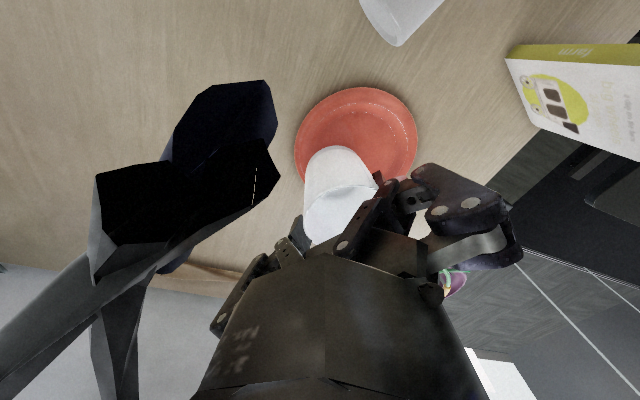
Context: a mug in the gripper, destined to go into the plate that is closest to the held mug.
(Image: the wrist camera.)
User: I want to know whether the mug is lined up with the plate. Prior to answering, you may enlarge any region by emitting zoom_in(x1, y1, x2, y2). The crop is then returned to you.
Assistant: zoom_in(220, 10, 500, 290)
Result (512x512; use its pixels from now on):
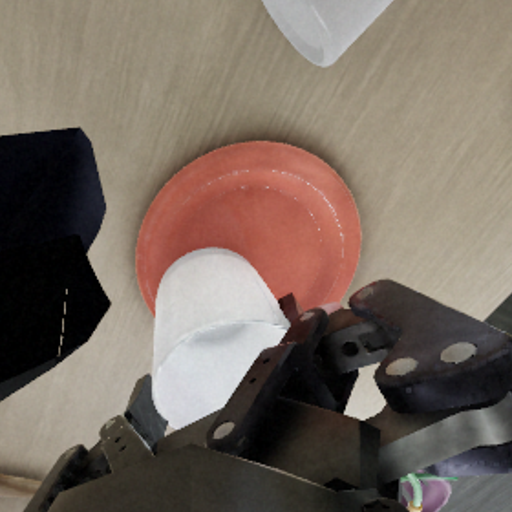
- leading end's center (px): (208, 296)
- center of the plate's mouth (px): (249, 270)
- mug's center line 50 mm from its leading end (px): (220, 344)
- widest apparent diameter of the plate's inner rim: 192 px
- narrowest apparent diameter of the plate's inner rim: 167 px
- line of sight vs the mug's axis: 30 deg
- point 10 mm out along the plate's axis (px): (252, 277)
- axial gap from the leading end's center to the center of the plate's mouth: 3.6 mm
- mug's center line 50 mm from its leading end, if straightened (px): (218, 343)
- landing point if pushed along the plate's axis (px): (207, 294)
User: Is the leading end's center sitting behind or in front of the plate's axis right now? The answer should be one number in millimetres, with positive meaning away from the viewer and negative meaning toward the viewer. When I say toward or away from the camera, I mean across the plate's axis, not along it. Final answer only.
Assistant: +6.4
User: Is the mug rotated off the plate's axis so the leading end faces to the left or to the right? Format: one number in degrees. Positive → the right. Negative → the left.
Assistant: -1
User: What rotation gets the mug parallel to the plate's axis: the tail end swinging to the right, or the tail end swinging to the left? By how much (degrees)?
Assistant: left, 1 deg
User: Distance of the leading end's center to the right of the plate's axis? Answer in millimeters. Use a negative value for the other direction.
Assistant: -28.5
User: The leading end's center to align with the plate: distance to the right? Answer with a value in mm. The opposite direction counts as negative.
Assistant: +28.5
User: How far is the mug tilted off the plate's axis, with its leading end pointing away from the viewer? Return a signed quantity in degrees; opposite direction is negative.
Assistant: -1
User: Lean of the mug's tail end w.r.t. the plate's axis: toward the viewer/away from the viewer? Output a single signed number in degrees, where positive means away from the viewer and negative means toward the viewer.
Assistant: +1
